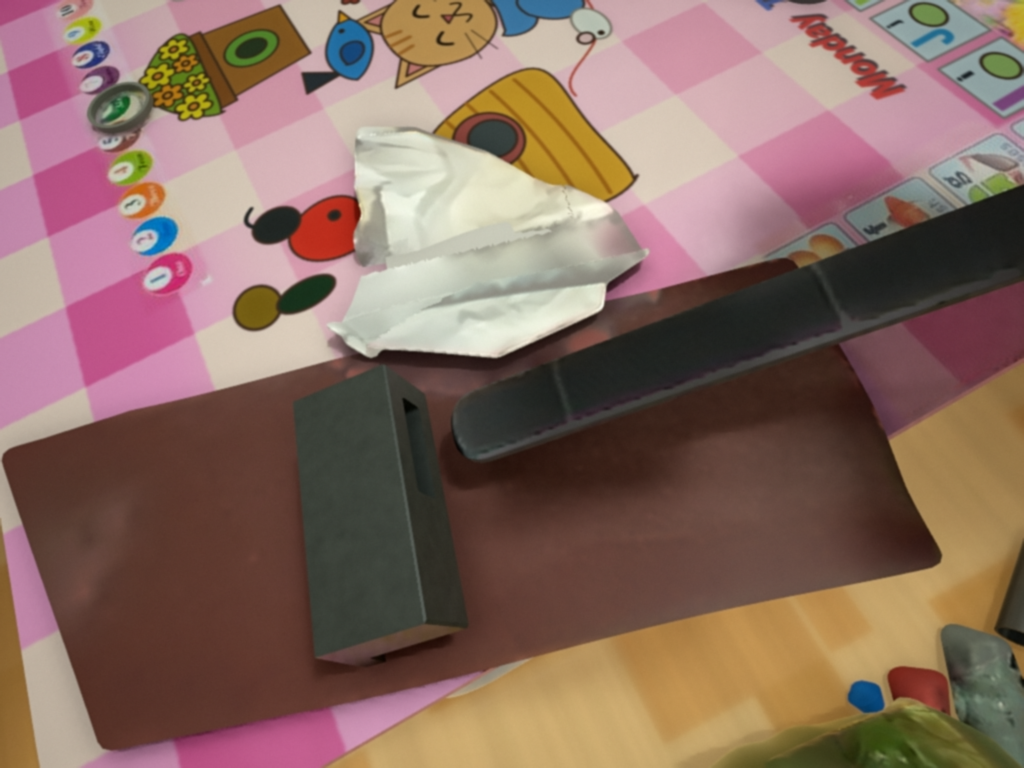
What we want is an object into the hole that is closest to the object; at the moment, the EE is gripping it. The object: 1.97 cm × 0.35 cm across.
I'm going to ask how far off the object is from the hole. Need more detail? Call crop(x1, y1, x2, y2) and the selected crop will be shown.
crop(360, 310, 680, 630)
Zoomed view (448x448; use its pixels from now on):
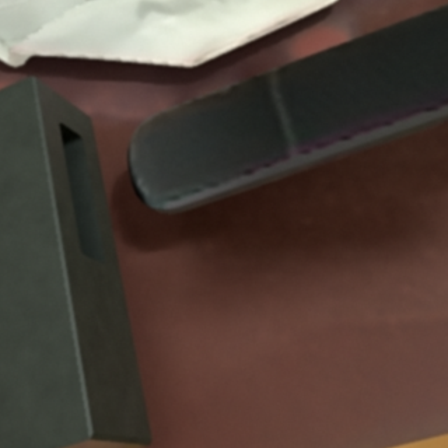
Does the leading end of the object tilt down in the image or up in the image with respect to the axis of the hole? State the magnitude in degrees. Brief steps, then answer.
Leading end at [132, 173]
50 mm back along its center line: [381, 85]
If it were straight, that would be at [381, 79]
The difference has a component of 5.5 px down in the image
At about 5.68 px/mm, that's 5.5 / 5.68 = 1.0 mm
Its back end leans asin(1.0 / 50) = 1° that way, so its leading end points up in the image
Answer: up, 1°
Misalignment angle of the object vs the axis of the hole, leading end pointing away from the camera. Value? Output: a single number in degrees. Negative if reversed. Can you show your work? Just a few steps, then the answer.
If it were straight, the object would be seen about 71° from end-on
It's seen about 66° from end-on
Its back end leans 71 - 66 = 5° toward the camera, so its leading end points away from the camera
Answer: 5
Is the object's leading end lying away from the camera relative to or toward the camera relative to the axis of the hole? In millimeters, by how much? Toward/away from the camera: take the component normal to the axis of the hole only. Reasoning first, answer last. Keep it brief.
Leading end at [132, 173], hole at [82, 192]
Gap along the axis ≈ 4.0 mm
Pushed straight in, it lands at [114, 180]
Its miss has a component of 33.8 px away from the camera
Scale that way ≈ 2.04 px/mm
Offset = 33.8 / 2.04 = 16.6 mm
Answer: away, 16.6 mm
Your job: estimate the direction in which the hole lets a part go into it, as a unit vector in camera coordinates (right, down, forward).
[-0.91, 0.35, 0.23]
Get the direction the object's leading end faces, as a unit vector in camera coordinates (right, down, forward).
[-0.89, 0.33, 0.30]
